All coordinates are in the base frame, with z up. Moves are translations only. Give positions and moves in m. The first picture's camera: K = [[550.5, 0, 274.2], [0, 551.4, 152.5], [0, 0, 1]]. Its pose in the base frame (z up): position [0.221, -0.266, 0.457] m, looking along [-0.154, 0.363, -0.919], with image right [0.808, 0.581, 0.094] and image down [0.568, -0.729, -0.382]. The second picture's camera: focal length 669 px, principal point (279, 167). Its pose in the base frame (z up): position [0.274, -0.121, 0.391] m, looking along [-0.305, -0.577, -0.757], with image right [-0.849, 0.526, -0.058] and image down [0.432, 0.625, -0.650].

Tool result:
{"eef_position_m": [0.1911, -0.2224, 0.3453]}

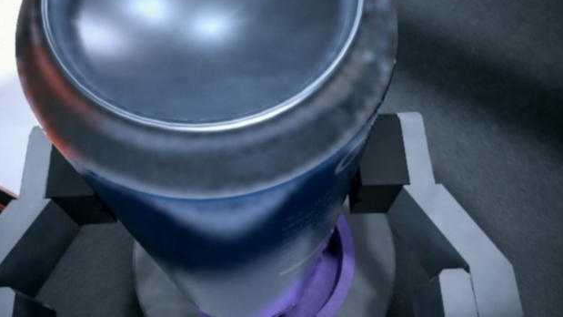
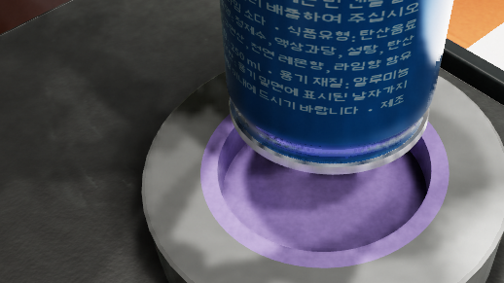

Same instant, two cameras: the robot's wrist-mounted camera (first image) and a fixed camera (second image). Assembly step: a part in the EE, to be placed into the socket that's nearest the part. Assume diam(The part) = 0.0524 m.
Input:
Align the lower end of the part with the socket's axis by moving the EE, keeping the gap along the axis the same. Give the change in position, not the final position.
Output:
[0.0060, 0.0063, 0.0000]
